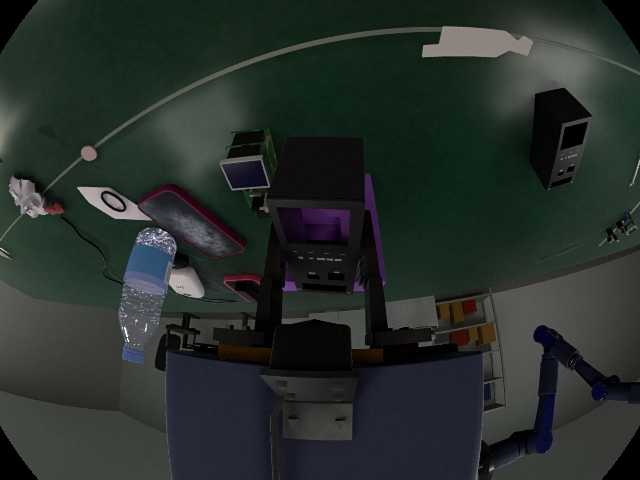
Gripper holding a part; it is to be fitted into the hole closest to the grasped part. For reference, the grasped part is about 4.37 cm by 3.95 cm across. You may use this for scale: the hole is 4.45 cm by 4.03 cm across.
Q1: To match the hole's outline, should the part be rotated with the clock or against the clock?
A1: against

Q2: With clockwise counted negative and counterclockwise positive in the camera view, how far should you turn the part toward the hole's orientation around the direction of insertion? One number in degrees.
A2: +6.4°

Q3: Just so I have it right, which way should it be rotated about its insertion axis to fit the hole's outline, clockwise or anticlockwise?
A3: Anticlockwise

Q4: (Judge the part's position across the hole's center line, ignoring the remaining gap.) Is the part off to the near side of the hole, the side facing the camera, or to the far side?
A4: near

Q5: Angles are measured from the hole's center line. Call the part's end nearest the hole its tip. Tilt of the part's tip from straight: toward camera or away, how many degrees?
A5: Toward, 3.1°

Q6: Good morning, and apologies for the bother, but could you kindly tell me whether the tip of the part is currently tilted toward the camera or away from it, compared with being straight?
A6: Toward

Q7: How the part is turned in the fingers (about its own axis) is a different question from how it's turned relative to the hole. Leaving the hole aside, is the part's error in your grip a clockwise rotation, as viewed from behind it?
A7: Yes

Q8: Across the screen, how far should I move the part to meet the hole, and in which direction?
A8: 11 mm to the left

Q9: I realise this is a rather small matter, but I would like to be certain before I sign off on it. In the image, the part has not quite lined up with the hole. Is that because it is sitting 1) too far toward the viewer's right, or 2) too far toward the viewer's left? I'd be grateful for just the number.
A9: 1

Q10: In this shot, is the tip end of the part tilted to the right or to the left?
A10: It's tilted to the right.

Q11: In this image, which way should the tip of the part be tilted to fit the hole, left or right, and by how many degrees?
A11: Left, 5.9 degrees

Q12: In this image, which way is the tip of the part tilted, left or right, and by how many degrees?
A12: Right, 5.9 degrees
